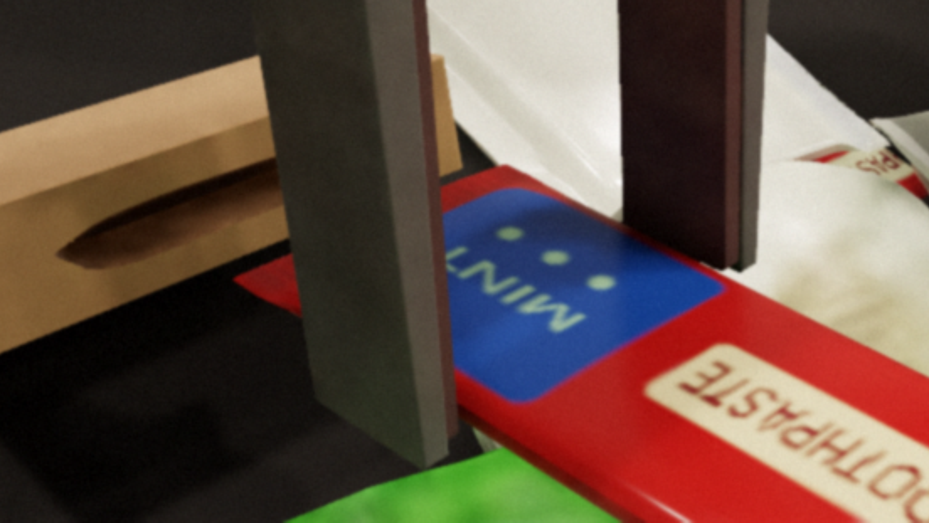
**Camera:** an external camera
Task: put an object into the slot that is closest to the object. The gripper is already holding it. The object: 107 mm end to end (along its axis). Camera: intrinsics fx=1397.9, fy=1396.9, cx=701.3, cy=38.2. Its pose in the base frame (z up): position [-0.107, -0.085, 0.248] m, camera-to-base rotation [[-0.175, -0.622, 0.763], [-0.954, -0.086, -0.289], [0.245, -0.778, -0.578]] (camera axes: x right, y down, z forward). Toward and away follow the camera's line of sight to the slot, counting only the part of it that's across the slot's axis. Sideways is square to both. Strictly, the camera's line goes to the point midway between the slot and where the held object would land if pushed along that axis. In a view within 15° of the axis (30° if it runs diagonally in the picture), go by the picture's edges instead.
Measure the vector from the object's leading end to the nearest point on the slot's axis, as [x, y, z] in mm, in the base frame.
[-5.2, 7.4, -0.5]

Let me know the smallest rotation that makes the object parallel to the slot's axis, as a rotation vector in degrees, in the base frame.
[-8, 8, -4]

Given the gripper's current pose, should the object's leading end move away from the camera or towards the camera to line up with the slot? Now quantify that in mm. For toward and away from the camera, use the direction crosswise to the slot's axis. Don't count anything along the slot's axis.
towards, 6.7 mm

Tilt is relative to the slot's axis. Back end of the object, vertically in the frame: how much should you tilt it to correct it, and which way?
6°, up

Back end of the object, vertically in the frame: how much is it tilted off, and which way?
6°, down

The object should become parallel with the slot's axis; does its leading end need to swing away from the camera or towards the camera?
away

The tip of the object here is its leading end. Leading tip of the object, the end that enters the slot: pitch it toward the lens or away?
Away

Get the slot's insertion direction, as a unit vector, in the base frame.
[0.73, 0.48, -0.49]

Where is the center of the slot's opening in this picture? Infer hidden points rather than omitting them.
[222, 200]

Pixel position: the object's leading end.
[379, 216]

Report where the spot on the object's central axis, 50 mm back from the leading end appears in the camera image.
[638, 356]

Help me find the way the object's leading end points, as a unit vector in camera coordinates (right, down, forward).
[-0.77, -0.27, 0.58]

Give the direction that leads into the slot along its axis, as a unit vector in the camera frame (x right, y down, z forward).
[-0.71, -0.11, 0.70]

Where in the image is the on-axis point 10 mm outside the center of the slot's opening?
[253, 213]

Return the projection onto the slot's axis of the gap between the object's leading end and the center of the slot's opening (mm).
30.6 mm

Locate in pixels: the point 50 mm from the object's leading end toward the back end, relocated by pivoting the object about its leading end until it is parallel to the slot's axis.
[609, 300]

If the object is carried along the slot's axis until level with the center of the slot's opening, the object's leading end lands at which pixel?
[274, 177]

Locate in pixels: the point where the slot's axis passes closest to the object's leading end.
[325, 243]
